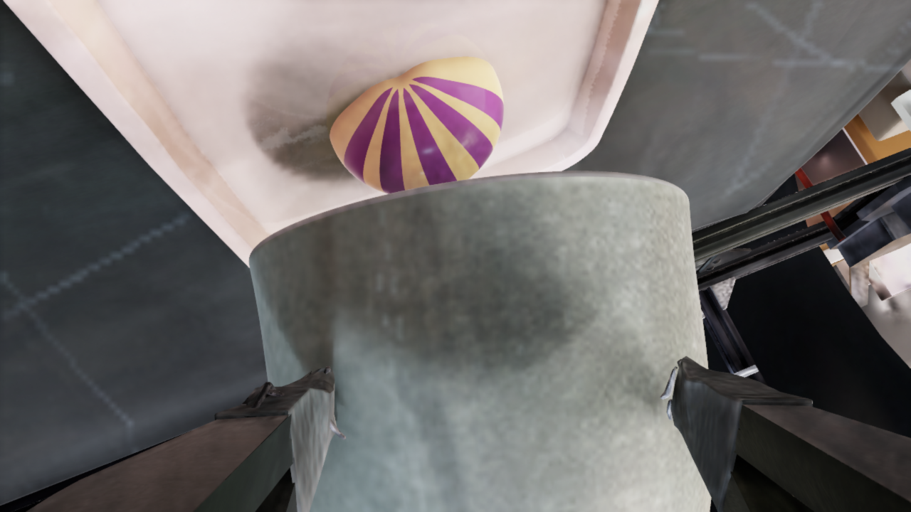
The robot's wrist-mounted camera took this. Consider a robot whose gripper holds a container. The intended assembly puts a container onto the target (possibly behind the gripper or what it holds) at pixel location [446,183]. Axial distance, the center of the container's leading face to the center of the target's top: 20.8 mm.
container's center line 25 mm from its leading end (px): (482, 321)
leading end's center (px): (470, 237)
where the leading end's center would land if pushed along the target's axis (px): (444, 177)

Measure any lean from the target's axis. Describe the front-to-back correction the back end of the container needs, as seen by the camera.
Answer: Leaning toward the camera
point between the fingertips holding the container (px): (502, 382)

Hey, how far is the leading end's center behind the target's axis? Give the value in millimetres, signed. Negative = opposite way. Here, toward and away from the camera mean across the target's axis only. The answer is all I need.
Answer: -5

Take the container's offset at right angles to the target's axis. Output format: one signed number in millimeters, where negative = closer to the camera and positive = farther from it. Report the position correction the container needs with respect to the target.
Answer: 5
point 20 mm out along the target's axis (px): (471, 239)
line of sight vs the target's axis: 66°
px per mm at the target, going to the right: 3.2
